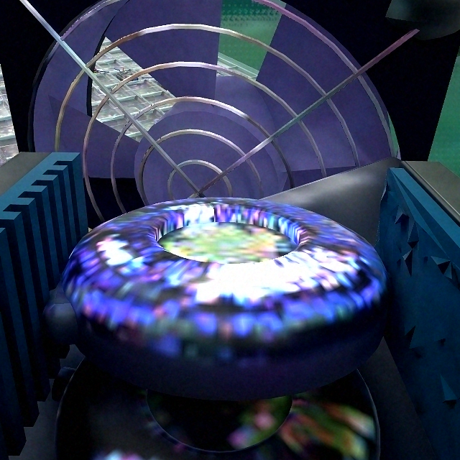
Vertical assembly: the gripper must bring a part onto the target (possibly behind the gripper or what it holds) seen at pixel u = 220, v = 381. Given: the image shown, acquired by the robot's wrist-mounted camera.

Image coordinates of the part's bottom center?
(225, 306)
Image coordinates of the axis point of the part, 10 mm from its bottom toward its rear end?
(227, 244)
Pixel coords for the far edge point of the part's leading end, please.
(228, 247)
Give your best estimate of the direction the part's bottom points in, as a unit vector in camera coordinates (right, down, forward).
[-0.03, 0.93, 0.36]
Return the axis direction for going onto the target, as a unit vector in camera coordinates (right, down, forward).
[-0.04, 0.83, 0.56]
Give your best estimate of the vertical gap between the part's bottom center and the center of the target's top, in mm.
4.9 mm
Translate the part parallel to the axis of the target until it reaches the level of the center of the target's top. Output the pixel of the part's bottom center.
(224, 330)
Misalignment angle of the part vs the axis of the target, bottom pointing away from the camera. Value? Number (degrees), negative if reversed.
-13
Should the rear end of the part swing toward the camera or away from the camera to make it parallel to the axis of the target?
toward
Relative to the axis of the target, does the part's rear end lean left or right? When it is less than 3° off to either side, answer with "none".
none
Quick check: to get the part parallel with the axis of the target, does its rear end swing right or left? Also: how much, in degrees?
right, 1°
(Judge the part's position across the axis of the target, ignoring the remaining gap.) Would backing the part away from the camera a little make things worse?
Yes
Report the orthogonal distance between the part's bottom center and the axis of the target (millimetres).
9.7 mm
